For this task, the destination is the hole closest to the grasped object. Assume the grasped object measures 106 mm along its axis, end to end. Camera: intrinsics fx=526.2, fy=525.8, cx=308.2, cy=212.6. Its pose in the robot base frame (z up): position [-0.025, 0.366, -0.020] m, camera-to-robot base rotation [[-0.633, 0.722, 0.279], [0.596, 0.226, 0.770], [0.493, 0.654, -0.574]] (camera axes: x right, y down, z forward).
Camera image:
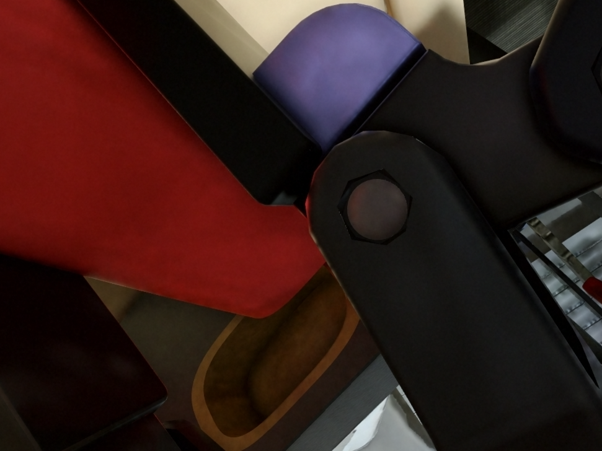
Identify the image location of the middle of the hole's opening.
[269, 349]
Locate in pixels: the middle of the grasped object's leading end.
[304, 231]
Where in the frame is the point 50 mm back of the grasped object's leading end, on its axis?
[67, 131]
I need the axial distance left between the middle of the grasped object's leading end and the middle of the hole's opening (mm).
3.5 mm
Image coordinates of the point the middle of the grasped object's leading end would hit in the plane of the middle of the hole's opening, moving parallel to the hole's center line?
[314, 234]
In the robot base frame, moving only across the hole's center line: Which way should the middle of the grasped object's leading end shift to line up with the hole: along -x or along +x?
+x
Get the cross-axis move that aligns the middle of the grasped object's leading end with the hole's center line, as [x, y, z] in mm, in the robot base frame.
[23.6, 0.0, 11.0]
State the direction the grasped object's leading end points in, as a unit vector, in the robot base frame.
[0.00, 0.99, 0.12]
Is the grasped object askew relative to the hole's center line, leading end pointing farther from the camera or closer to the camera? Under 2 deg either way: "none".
closer
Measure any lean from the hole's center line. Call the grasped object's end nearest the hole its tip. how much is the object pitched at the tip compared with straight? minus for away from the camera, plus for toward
+5°
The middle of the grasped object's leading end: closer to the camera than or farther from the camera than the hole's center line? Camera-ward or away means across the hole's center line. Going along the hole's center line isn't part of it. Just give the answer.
closer
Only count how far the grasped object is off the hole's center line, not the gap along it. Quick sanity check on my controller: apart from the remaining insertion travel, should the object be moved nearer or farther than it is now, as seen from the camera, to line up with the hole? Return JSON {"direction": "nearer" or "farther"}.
{"direction": "farther"}
